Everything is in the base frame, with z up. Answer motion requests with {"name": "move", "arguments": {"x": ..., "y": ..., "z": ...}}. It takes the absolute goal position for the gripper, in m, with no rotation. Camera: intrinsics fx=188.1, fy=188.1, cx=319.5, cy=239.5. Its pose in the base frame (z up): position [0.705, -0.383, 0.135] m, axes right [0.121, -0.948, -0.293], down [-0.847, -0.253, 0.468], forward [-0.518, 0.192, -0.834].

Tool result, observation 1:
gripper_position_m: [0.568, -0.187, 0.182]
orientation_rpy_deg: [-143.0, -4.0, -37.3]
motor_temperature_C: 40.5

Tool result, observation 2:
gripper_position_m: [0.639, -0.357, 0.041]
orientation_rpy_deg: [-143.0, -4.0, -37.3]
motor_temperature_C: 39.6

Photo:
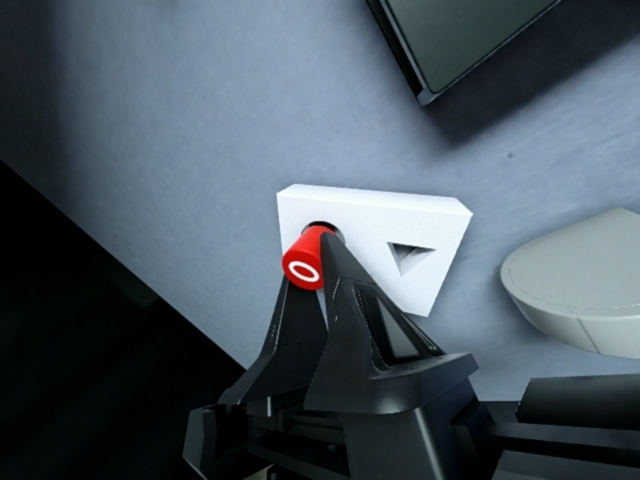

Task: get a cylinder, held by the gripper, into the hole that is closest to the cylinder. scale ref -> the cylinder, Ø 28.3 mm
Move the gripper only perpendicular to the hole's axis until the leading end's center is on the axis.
{"name": "move", "arguments": {"x": 0.639, "y": -0.357, "z": 0.041}}
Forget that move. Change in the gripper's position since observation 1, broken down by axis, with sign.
[0.071, -0.170, -0.141]
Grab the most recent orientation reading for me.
[-143.0, -4.0, -37.3]
